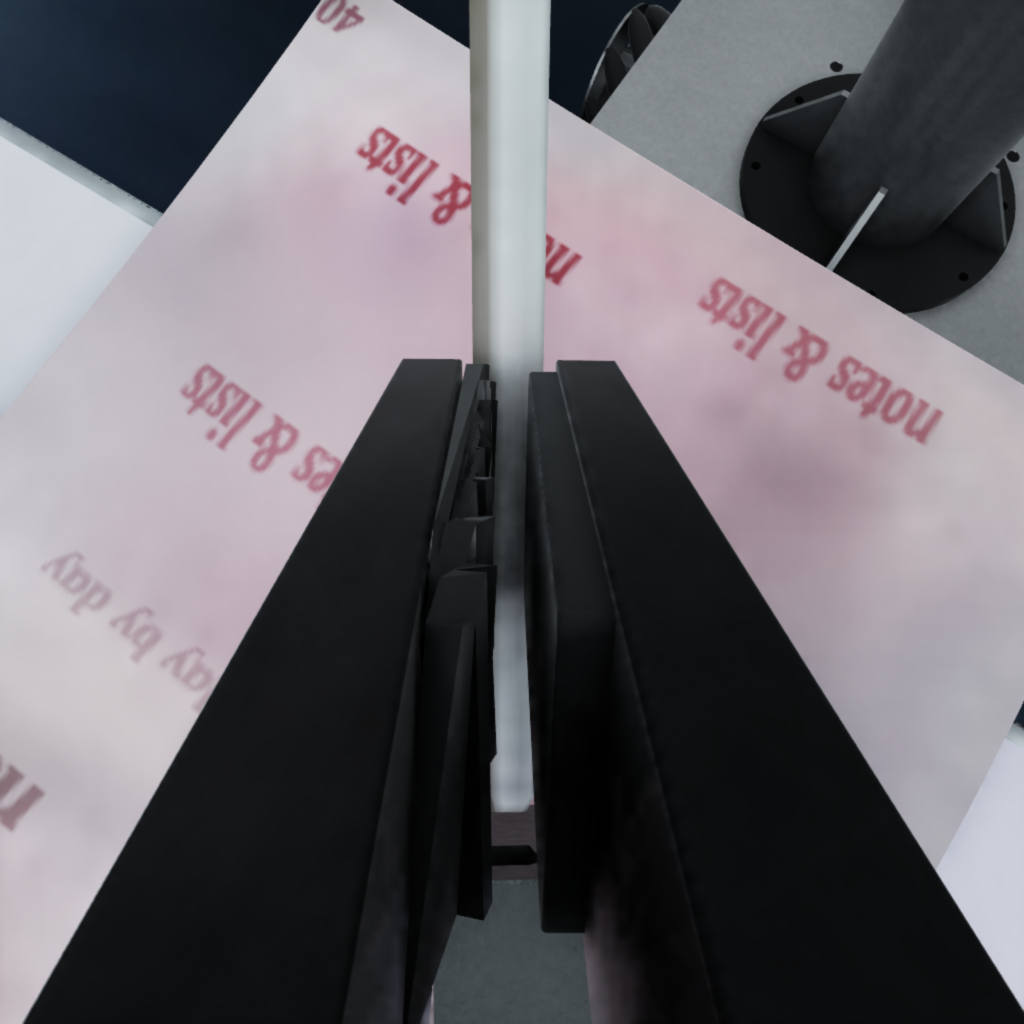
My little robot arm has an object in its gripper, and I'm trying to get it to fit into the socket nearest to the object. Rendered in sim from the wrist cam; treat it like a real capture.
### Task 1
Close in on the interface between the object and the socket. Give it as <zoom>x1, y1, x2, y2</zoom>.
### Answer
<zoom>300, 500, 700, 900</zoom>
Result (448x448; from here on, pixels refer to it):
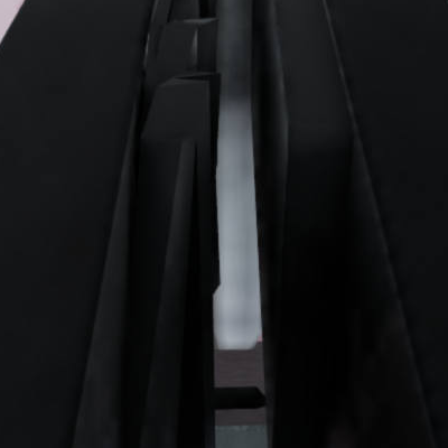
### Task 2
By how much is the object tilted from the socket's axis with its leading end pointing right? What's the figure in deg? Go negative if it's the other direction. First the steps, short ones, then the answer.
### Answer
Leading end at (230, 342)
30 mm back along its center line: (231, 82)
If it were straight, that would be at (227, 80)
The difference has a component of 4.0 px right
At about 9.04 px/mm, that's 4.0 / 9.04 = 0.4 mm
Its back end leans asin(0.4 / 30) = 1° that way, so its leading end points left
Final answer: -1
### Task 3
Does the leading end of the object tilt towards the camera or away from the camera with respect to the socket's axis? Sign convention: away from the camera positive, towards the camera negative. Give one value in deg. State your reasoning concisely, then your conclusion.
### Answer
If it were straight, the object would be seen about 64° from end-on
It's seen about 61° from end-on
Its back end leans 64 - 61 = 3° towards the camera, so its leading end points away from the camera
Final answer: 3
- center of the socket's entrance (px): (225, 398)
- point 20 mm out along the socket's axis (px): (223, 225)
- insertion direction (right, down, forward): [0.01, 1.00, 0.05]
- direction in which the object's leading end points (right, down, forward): [-0.01, 0.99, 0.11]
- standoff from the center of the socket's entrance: 6.4 mm
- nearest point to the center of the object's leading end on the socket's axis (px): (224, 343)
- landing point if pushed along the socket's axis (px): (230, 396)
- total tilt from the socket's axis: 3°
